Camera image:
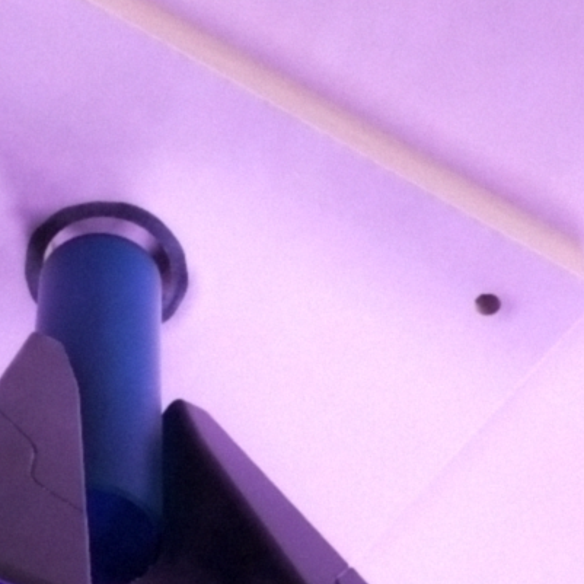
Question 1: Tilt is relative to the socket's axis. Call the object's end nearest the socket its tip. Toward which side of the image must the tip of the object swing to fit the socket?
Right
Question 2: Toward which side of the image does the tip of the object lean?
Left
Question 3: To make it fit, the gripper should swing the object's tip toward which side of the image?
Right
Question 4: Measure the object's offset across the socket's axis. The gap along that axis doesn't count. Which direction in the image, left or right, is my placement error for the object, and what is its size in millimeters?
Left, 0.6 mm
